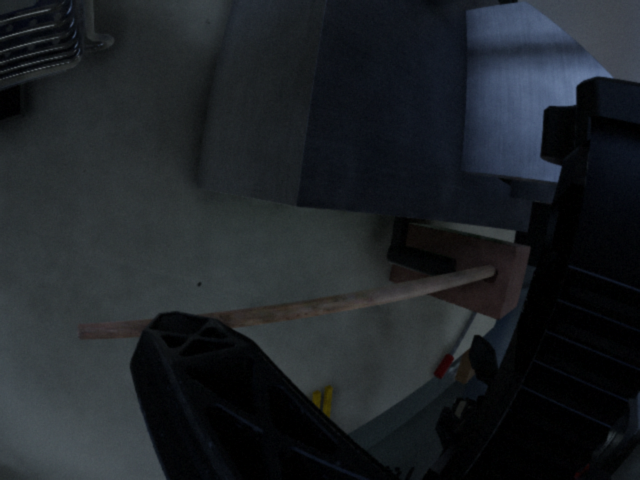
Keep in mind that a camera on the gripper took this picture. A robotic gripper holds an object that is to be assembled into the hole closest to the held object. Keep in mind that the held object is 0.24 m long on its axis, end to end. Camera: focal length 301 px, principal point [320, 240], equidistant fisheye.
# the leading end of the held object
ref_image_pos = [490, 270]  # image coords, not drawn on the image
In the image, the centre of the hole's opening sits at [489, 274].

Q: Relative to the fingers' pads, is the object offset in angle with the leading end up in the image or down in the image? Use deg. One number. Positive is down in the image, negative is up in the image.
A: 1

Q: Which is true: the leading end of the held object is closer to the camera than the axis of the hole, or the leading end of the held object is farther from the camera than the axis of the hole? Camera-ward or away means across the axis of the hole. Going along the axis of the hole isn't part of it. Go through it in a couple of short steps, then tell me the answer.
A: Leading end at [490, 270], hole at [489, 274]
Gap along the axis ≈ 5.1 mm
Pushed straight in, it lands at [492, 270]
Its miss has a component of 3.5 px closer to the camera
Scale that way ≈ 1.18 px/mm
Offset = 3.5 / 1.18 = 3.0 mm
Answer: Closer

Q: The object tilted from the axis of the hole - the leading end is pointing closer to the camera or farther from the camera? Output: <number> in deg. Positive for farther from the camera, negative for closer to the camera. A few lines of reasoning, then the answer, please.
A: If it were straight, the object would be seen about 18° from end-on
It's seen about 24° from end-on
Its tail end leans 24 - 18 = 6° farther from the camera, so its leading end points closer to the camera
Answer: -6
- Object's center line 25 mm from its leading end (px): [476, 274]
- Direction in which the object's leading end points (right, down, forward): [0.82, -0.01, 0.57]
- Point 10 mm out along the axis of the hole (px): [485, 275]
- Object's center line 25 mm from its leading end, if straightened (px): [479, 273]
